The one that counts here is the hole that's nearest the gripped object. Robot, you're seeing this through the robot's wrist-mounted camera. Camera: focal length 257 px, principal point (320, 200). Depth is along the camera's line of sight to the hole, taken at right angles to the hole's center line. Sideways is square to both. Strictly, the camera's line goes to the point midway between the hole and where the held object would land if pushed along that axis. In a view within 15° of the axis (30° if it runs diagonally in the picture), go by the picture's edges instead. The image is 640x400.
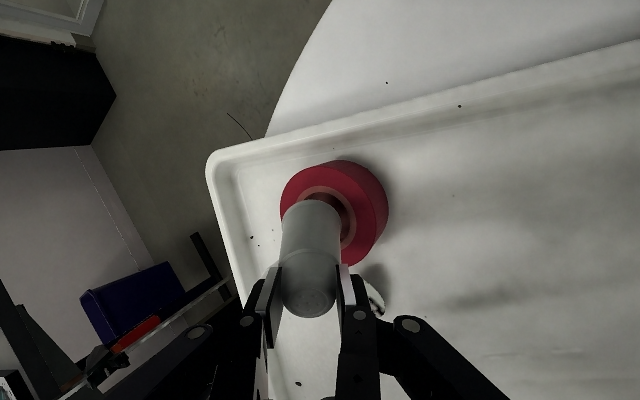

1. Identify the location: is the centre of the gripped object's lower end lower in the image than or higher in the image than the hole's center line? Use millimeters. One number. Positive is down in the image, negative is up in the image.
-1.7
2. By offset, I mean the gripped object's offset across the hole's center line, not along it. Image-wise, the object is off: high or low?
High
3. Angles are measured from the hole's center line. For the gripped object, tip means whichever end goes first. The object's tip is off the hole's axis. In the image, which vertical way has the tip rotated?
Up
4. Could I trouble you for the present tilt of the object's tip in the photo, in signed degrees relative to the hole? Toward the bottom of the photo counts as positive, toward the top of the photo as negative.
-25.5°
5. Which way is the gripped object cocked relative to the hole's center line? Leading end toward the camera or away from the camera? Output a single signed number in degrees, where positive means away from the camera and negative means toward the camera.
15.7
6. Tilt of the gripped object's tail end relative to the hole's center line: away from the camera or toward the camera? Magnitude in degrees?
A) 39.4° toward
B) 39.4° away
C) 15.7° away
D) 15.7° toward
D
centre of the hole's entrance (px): (323, 219)
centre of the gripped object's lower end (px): (311, 225)
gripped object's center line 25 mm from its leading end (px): (310, 245)
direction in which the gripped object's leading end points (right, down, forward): [-0.01, -0.45, 0.89]
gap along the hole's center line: 15.7 mm
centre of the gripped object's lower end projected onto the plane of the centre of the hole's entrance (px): (321, 218)
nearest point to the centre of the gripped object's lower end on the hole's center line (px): (313, 226)
